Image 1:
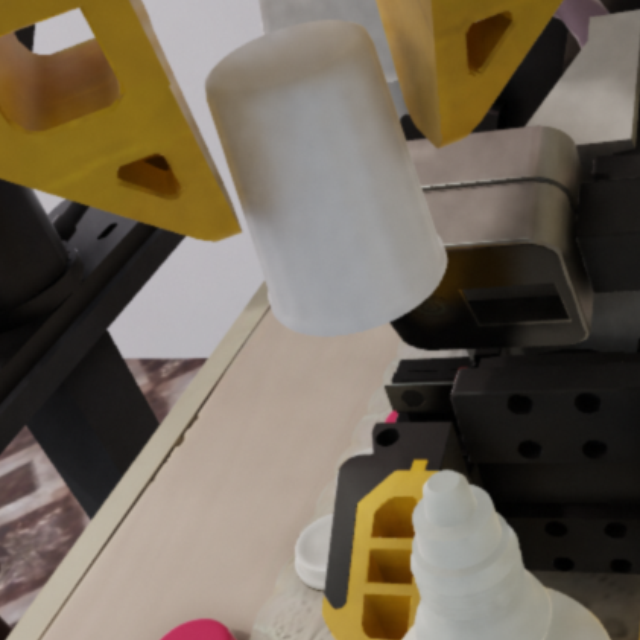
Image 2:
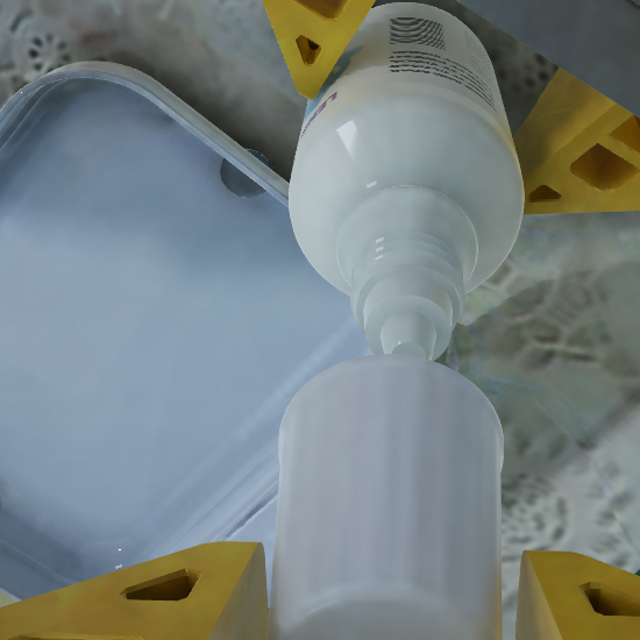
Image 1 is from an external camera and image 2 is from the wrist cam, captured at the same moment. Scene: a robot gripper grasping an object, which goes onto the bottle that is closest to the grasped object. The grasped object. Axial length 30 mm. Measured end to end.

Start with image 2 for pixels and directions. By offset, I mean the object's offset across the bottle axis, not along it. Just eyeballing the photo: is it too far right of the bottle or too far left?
It's too far left.
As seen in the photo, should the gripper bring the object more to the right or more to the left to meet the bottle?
It should bring it more to the right.
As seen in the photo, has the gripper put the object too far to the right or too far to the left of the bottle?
It has put it too far to the left.
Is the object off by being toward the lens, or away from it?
Toward the lens, 9 mm.
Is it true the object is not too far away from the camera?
Yes
